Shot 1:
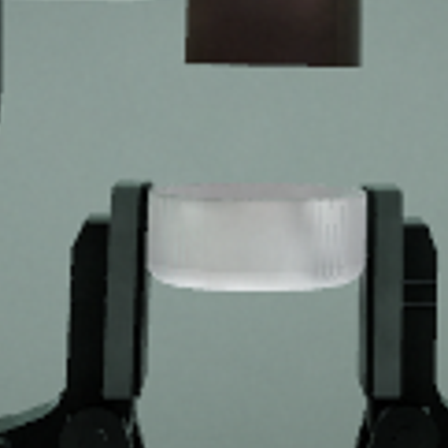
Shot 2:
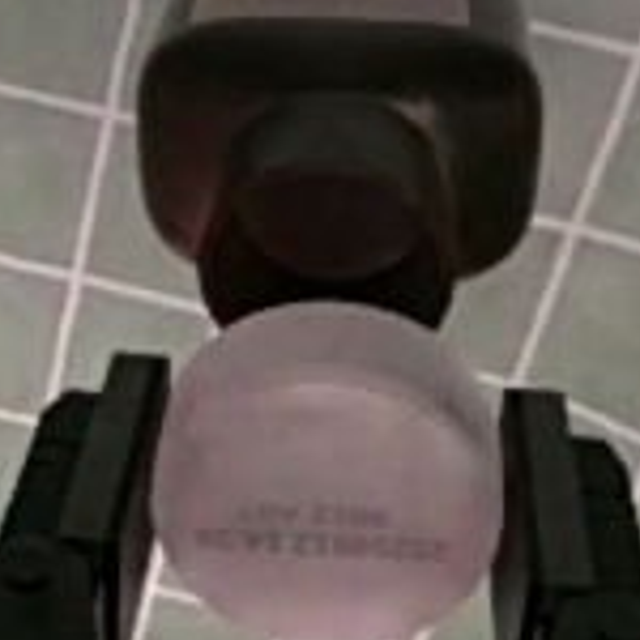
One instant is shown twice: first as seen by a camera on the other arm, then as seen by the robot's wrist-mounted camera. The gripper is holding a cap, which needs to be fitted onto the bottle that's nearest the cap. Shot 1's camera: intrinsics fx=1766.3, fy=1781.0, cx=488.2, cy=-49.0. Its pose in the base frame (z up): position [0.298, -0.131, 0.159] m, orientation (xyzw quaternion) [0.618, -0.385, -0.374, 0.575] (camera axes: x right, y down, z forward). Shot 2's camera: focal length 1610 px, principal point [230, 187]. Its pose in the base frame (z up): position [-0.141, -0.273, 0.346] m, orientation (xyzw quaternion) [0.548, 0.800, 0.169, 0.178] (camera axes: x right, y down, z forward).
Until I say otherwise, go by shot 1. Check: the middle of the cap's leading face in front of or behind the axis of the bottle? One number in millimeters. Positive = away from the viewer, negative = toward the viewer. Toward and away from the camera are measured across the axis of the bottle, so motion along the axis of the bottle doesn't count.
-10

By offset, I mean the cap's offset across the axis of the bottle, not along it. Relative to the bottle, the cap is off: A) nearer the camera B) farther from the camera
A

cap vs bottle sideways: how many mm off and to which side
2 mm, left

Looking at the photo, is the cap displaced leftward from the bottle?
Yes
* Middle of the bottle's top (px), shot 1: [273, 65]
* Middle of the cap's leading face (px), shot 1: [258, 190]
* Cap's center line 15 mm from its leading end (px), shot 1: [256, 270]
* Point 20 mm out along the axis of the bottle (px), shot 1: [270, 169]
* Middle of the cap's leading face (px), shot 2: [330, 442]
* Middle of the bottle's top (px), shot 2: [325, 275]
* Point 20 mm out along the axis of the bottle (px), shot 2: [317, 358]
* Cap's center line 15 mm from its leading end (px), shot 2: [324, 521]
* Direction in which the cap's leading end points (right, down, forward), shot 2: [0.10, -0.46, 0.88]
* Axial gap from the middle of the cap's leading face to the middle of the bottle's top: 23 mm
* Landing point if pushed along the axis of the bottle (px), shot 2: [338, 338]
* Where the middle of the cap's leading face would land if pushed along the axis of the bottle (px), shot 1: [261, 65]

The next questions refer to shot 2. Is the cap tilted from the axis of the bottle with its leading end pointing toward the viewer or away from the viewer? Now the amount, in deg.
0°
